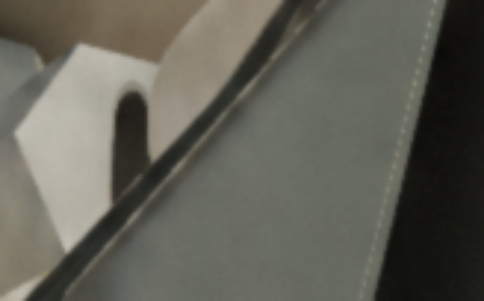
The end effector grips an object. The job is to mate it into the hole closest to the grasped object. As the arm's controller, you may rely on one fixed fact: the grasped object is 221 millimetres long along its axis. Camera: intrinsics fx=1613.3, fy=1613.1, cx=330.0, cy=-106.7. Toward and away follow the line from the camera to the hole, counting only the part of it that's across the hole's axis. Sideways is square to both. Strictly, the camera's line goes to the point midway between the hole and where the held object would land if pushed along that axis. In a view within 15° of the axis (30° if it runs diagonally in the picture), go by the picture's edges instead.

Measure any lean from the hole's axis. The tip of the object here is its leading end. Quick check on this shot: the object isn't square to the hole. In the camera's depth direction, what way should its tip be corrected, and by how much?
Toward the camera, 2°

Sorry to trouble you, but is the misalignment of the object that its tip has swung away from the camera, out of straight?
Yes

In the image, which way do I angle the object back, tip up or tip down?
Tip up

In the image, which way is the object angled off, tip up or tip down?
Tip down

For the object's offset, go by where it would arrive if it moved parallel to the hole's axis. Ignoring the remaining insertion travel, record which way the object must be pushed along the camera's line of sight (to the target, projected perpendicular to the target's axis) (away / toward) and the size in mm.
Away, 4.7 mm

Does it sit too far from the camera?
No.
